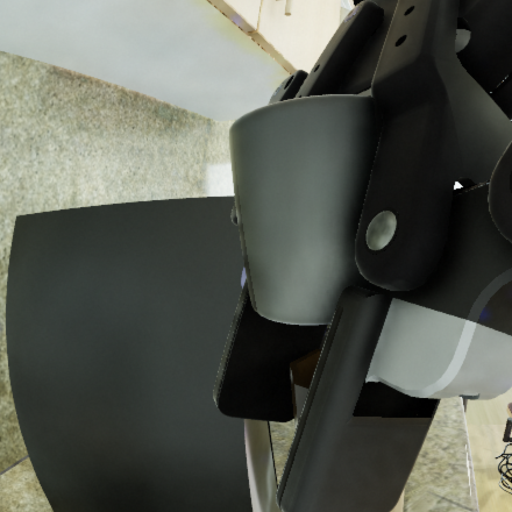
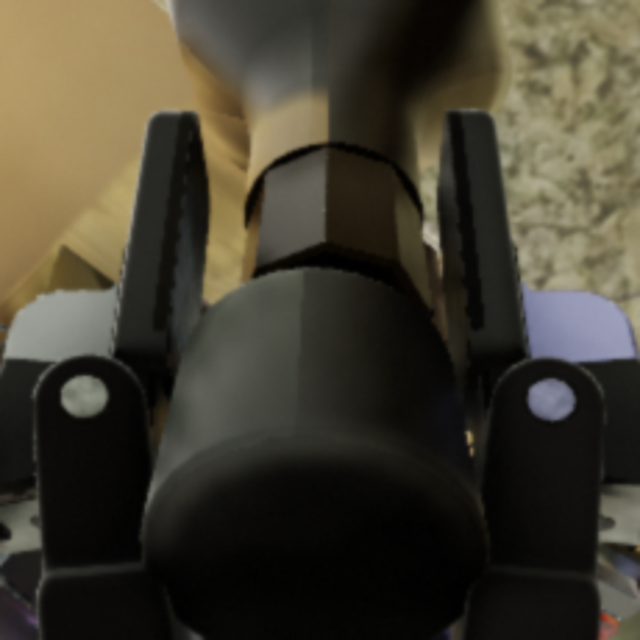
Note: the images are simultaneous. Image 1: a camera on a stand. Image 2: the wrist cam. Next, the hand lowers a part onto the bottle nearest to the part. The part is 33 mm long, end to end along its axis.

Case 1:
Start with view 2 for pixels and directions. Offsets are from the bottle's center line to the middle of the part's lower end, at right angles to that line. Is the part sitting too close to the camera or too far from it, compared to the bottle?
Too close
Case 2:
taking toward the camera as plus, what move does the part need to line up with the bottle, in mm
-4.0 mm
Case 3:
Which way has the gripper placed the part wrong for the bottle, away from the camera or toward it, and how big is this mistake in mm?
Toward the camera, 4.0 mm.
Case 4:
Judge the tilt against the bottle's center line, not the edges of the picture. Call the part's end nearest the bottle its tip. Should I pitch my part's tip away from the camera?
No.
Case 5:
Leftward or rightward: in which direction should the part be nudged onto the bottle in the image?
Rightward
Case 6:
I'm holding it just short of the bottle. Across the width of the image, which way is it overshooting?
To the left.
